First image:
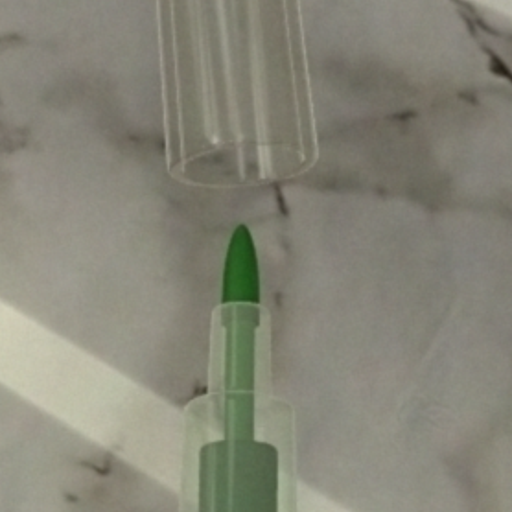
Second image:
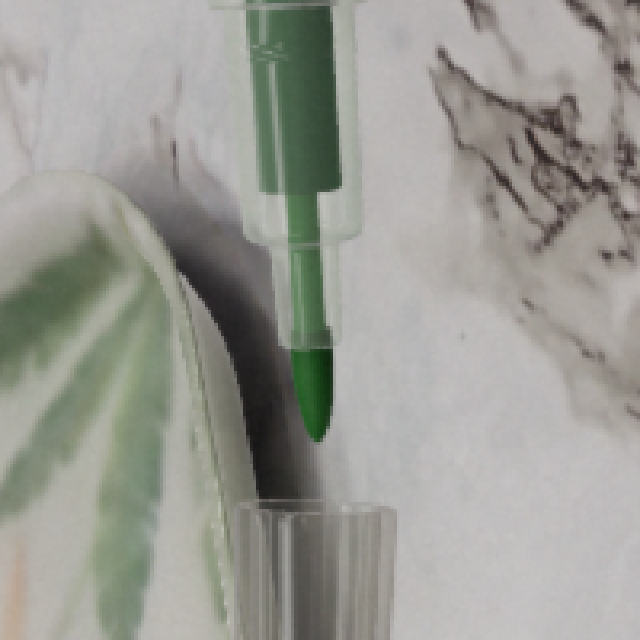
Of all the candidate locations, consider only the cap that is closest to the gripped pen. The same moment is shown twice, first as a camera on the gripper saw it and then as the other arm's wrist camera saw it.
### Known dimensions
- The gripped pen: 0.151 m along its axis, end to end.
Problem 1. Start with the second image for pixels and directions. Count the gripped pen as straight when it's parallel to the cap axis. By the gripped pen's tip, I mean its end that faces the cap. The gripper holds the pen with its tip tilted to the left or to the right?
The tip is tilted to the right.
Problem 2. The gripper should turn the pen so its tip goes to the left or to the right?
So the tip goes to the left.
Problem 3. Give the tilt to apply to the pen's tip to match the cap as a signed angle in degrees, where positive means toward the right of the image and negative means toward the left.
-5°
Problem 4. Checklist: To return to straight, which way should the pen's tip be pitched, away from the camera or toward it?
The tip should be pitched 8° toward the camera.
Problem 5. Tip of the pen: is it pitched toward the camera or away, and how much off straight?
Away, 8°
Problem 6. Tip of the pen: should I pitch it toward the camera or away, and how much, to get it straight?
Toward, 8°
